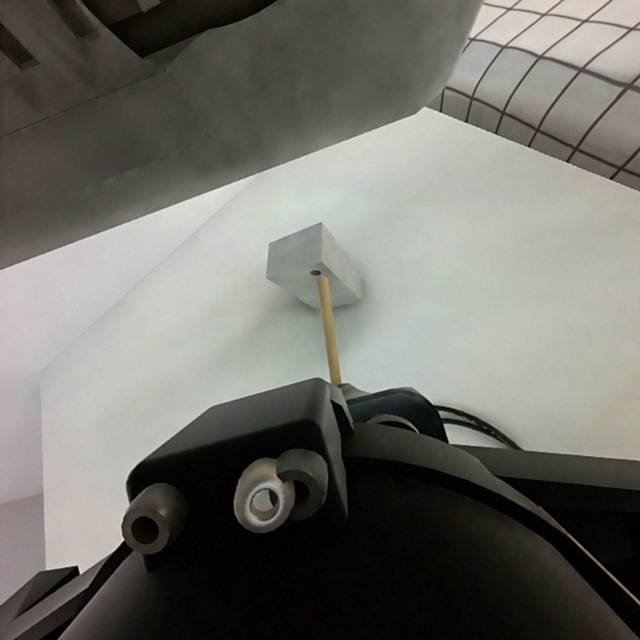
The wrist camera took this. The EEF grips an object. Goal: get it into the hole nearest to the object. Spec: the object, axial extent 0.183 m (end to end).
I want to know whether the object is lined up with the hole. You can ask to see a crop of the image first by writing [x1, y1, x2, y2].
[290, 240, 390, 340]
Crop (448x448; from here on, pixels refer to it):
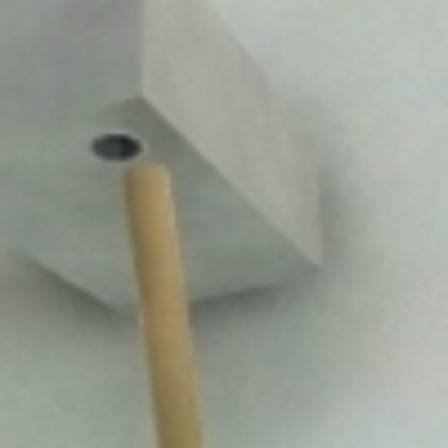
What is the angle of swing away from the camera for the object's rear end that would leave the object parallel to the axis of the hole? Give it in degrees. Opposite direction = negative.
1.0
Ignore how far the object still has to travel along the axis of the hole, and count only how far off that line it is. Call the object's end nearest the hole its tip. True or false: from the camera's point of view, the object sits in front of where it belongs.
True
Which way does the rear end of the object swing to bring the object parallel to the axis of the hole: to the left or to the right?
left
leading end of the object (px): (143, 174)
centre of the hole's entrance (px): (116, 147)
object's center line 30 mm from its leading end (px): (171, 375)
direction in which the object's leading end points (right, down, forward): [-0.12, -0.93, 0.34]
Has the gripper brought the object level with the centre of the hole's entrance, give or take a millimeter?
no
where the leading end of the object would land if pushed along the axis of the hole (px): (143, 131)
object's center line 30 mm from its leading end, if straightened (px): (143, 378)
